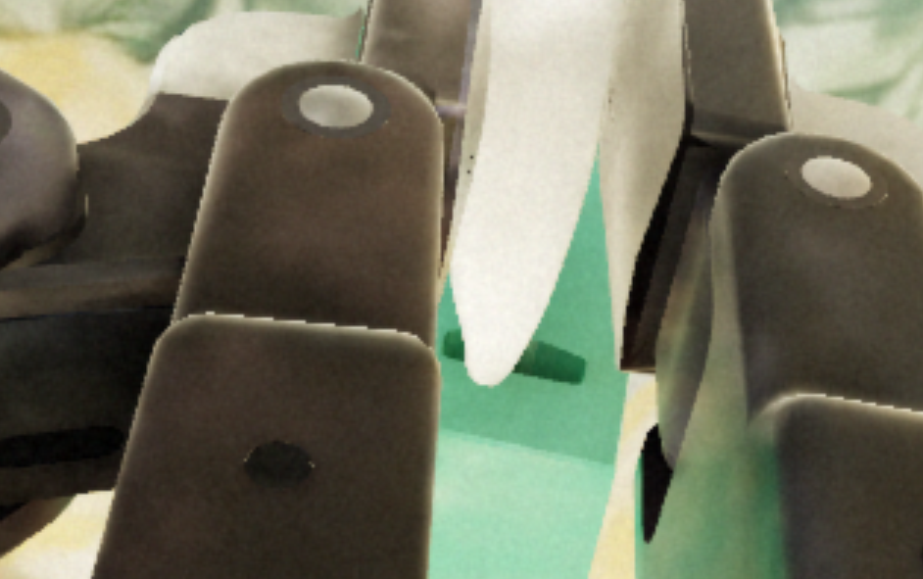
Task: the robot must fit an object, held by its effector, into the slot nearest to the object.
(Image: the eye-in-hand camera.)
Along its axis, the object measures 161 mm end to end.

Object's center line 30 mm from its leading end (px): [535, 89]
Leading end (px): [486, 377]
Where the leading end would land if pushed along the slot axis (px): [482, 401]
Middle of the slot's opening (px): [514, 353]

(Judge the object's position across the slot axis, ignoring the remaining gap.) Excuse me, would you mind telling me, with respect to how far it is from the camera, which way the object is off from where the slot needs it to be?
Too near the camera

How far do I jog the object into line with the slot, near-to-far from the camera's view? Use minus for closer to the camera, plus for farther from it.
+8 mm

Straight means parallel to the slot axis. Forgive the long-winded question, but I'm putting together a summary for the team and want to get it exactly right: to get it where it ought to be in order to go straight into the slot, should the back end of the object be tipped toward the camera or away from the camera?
Toward

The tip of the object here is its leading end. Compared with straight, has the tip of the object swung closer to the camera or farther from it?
closer
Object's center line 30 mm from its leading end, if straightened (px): [535, 110]
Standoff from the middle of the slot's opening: 0.3 cm
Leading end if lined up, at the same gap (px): [519, 329]
